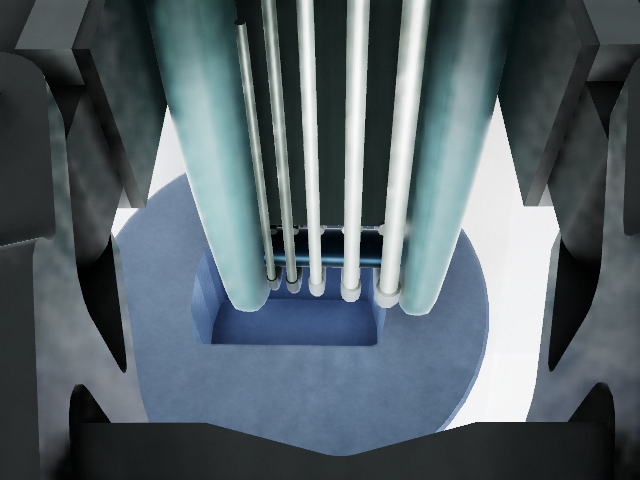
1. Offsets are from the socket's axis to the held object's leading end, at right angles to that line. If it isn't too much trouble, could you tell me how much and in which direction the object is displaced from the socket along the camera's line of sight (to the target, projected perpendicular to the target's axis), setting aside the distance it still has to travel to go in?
10.6 mm toward the camera
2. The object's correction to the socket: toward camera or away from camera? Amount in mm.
Away from camera, 10.6 mm.
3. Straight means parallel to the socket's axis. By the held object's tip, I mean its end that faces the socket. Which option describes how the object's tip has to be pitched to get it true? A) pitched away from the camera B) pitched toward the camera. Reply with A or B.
A
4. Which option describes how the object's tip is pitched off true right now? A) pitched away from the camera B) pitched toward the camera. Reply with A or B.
B
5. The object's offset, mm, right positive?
8.8 mm
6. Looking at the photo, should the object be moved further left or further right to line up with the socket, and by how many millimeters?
Further left, 8.8 mm
